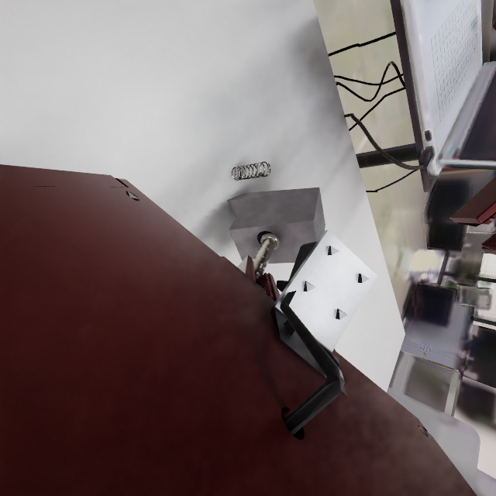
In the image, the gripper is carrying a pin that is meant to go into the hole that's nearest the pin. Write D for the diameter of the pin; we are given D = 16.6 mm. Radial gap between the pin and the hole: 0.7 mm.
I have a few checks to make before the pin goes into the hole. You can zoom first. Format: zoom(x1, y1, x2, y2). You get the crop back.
zoom(230, 210, 330, 310)
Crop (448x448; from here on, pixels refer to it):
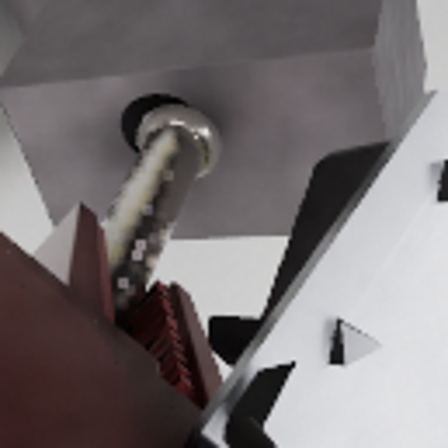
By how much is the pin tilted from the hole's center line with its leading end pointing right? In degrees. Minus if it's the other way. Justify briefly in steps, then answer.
Leading end at (181, 137)
30 mm back along its center line: (133, 235)
If it were straight, that would be at (143, 238)
The difference has a component of 10.5 px left
At about 5.66 px/mm, that's 10.5 / 5.66 = 1.9 mm
Its rear end leans asin(1.9 / 30) = 4° that way, so its leading end points right
Final answer: 4
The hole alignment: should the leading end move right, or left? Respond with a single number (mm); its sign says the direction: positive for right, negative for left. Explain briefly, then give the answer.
Leading end at (181, 137), hole at (163, 130)
Gap along the axis ≈ 3.0 mm
Pushed straight in, it lands at (184, 128)
Its miss has a component of 18.8 px right
Scale that way ≈ 5.01 px/mm
Offset = 18.8 / 5.01 = 3.8 mm
Final answer: -3.8
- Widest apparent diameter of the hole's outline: 89 px
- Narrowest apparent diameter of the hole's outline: 68 px
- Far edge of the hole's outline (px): (151, 162)
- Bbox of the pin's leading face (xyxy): [141, 102, 222, 171]
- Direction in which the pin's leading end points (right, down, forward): [0.35, -0.60, 0.72]
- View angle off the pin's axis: 40°
